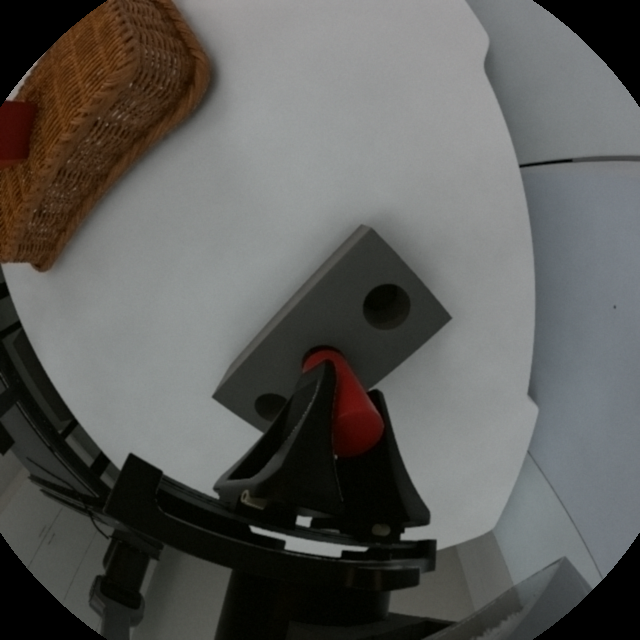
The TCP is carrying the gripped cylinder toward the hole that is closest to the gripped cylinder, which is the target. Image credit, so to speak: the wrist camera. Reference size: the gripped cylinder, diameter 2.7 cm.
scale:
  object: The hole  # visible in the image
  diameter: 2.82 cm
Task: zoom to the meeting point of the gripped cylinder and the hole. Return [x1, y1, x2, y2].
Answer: [250, 300, 400, 450]
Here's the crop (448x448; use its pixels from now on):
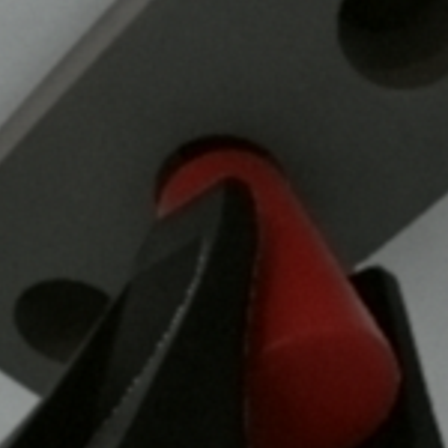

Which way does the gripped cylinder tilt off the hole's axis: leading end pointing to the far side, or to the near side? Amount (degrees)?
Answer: 5.4° to the far side

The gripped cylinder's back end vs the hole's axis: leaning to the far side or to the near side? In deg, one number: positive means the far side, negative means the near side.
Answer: -5.4

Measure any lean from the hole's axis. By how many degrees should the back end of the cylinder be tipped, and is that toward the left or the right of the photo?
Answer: 12.8°, toward the left.

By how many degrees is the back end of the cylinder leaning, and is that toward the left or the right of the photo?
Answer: 12.8°, toward the right.

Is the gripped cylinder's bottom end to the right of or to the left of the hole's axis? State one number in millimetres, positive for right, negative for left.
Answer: 0.5

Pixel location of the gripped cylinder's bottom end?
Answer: (223,209)

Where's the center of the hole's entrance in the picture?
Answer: (221,193)

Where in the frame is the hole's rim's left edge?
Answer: (153,191)

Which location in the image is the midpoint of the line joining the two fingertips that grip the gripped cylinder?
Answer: (283,248)

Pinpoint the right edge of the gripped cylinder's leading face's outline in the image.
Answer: (287,204)

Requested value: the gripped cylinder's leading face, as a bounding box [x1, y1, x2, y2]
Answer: [157, 148, 287, 265]

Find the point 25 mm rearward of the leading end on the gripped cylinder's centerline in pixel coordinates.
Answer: (252,275)

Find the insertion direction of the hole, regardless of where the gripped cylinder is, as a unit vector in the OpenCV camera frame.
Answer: [0.03, -0.39, 0.92]

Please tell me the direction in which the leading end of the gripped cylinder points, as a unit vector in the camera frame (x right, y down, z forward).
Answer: [-0.19, -0.30, 0.94]

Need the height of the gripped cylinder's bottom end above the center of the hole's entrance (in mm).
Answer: 5.5

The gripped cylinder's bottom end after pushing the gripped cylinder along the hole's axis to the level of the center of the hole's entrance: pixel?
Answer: (223,194)

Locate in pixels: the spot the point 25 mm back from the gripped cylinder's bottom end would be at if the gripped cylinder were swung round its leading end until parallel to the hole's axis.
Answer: (220,287)
